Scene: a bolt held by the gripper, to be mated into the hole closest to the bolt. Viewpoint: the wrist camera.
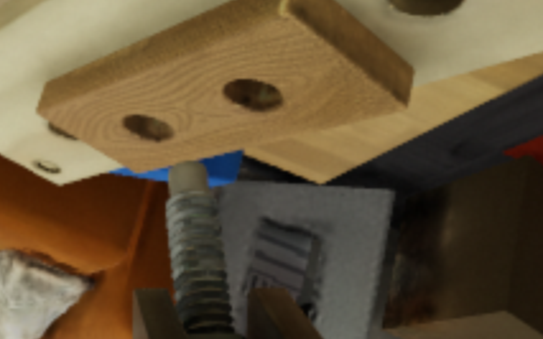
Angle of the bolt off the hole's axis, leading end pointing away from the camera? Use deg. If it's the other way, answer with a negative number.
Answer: 10

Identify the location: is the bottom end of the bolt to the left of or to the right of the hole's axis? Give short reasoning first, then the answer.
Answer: Leading end at (186, 169), hole at (252, 95)
Gap along the axis ≈ 21.8 mm
Pushed straight in, it lands at (209, 85)
Its miss has a component of 44.2 px to the left
Scale that way ≈ 4.47 px/mm
Offset = 44.2 / 4.47 = 9.9 mm
Final answer: left

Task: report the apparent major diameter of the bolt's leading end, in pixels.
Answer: 39

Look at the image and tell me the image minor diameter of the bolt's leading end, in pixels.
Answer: 20

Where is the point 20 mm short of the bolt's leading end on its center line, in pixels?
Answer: (196, 249)

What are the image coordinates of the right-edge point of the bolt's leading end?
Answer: (206, 169)

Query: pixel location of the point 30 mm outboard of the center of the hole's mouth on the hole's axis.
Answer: (222, 215)

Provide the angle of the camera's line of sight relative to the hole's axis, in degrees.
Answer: 60

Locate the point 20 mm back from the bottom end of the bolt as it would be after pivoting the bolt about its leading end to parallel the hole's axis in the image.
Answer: (164, 252)

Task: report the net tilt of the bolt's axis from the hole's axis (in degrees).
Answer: 21
